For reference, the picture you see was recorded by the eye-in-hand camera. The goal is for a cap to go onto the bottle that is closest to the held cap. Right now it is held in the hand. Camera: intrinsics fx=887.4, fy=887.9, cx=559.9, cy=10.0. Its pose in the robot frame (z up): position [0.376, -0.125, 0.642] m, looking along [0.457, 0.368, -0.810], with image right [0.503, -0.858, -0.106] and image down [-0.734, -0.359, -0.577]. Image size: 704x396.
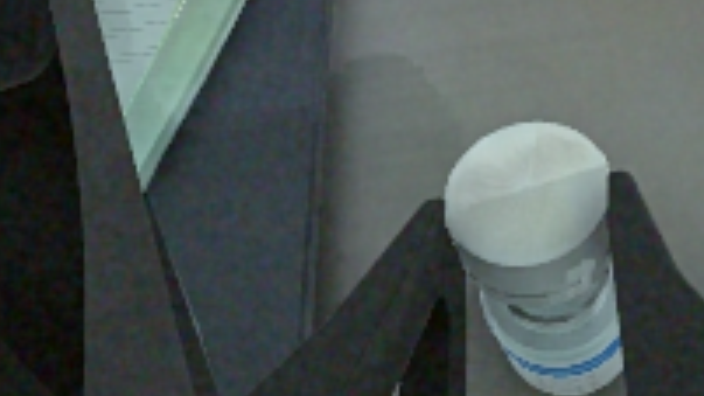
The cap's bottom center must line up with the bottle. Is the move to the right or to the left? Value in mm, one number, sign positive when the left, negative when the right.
0.1

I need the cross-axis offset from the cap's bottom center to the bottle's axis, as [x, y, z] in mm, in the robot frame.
[-0.2, -0.1, 0.0]

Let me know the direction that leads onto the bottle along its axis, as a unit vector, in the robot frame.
[0.00, 0.00, -1.00]

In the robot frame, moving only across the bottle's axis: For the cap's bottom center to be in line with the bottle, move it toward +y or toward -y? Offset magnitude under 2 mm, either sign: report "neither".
neither

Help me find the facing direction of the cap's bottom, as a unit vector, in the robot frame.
[-0.12, -0.12, -0.99]

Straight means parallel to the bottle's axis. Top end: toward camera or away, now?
away

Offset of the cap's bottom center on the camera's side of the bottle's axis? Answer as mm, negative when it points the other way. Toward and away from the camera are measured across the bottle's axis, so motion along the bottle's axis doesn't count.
-0.2

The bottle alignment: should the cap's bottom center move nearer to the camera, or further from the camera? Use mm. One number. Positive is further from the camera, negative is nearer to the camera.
-0.2

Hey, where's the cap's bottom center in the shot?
(539, 229)

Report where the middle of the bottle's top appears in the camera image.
(550, 264)

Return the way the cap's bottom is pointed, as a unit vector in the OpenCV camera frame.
[0.15, 0.70, 0.70]

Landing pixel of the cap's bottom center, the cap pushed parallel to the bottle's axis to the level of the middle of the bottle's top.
(550, 263)
